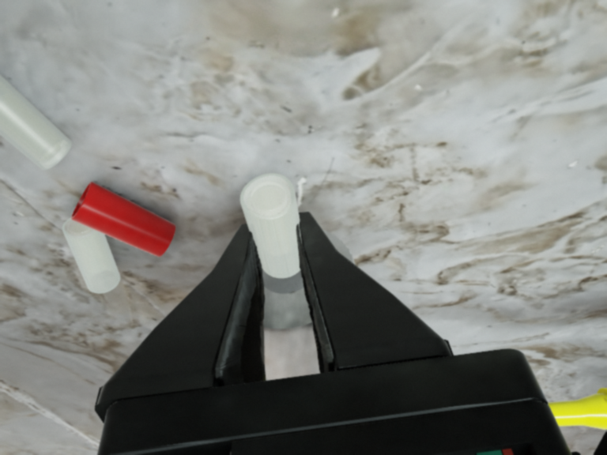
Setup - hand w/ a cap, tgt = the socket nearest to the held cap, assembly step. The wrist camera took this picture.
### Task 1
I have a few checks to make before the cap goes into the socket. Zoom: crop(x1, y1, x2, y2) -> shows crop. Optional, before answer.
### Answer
crop(160, 120, 390, 350)
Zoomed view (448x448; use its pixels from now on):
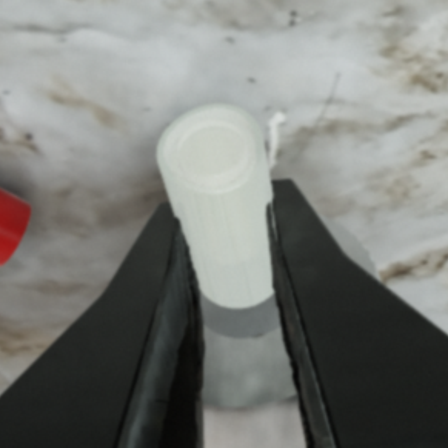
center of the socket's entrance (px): (247, 296)
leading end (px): (239, 267)
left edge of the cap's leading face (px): (195, 277)
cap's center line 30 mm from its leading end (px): (216, 171)
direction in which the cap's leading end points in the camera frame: [0.07, 0.50, 0.86]
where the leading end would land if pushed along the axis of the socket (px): (246, 297)
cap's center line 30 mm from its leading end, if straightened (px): (207, 130)
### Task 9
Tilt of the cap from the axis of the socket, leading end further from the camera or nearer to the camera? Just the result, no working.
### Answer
further
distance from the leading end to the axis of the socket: 0.3 mm
